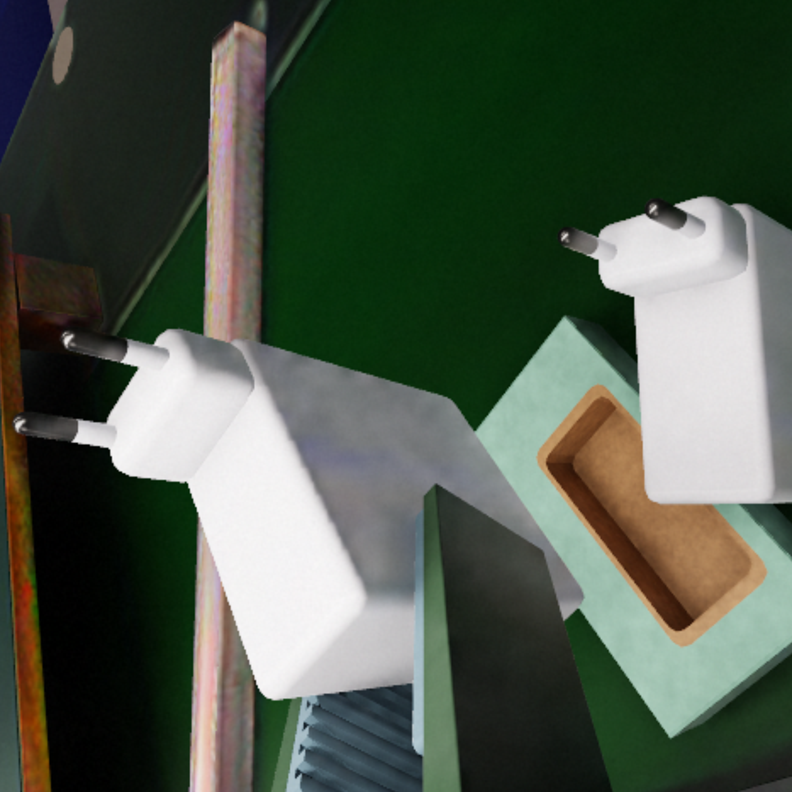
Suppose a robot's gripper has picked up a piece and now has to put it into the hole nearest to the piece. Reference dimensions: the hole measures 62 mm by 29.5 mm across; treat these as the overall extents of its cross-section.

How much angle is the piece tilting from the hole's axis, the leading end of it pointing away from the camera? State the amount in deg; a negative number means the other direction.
4
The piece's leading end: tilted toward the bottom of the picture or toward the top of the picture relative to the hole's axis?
down
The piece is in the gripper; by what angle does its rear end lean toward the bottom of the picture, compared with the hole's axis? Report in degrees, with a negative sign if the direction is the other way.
-6
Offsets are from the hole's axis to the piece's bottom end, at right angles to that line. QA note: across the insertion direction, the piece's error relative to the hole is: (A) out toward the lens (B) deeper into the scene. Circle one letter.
B
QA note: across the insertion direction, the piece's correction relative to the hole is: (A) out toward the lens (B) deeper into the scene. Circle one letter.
A
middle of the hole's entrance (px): (637, 507)
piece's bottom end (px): (479, 525)
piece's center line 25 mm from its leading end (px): (403, 516)
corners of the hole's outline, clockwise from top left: (602, 391), (757, 565), (676, 637), (541, 462)
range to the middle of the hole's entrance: 21.6 cm
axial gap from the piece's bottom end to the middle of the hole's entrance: 58.4 mm
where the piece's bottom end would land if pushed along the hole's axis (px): (619, 517)
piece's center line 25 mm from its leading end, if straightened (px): (397, 529)
